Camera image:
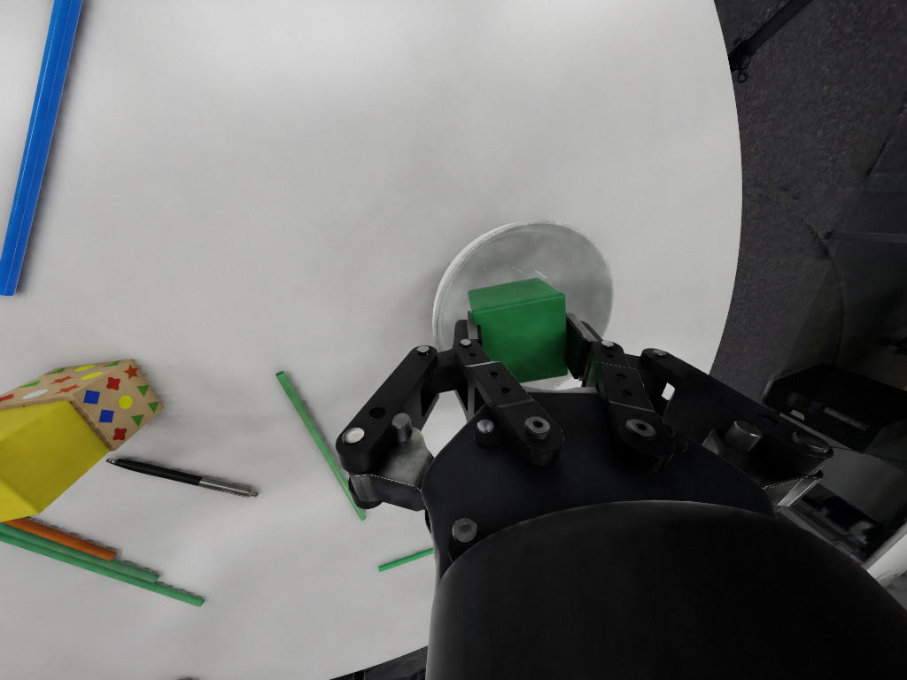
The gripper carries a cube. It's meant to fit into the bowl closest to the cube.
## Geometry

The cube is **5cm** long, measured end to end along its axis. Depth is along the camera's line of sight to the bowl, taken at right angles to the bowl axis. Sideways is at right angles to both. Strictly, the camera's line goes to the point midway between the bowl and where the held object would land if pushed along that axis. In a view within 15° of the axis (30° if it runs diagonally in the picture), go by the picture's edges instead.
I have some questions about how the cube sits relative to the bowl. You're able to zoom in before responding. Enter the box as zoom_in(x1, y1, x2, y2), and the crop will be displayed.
zoom_in(200, 50, 610, 460)
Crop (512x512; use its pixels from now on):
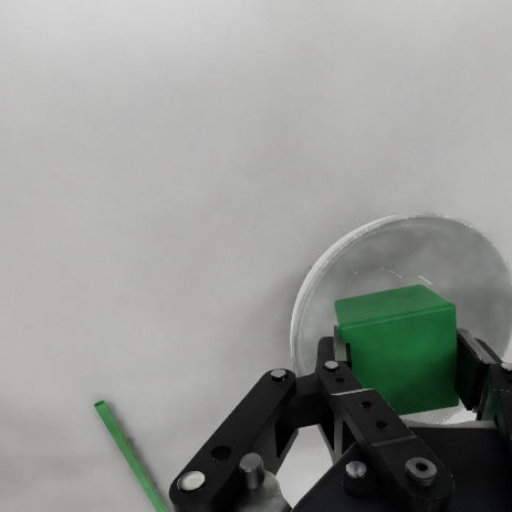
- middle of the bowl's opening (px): (409, 343)
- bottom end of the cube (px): (382, 333)
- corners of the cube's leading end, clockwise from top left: (333, 299), (422, 283), (428, 364), (347, 378)
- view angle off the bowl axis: 36.1°
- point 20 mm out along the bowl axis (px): (425, 355)
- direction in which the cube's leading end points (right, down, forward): [0.01, -0.38, 0.92]
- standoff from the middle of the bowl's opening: 12.0 mm
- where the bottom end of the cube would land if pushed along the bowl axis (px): (374, 326)
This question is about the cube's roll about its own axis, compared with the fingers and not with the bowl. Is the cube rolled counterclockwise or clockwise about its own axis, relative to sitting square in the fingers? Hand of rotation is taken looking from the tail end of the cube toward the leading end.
counterclockwise
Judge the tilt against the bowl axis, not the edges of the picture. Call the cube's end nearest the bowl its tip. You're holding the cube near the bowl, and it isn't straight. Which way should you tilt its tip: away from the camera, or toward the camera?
toward
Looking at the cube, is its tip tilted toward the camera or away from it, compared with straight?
away
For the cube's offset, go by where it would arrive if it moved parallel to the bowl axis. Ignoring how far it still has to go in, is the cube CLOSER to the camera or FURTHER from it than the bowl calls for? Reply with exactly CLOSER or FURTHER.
CLOSER
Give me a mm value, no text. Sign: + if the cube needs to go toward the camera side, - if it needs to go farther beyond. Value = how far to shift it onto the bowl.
-27.2
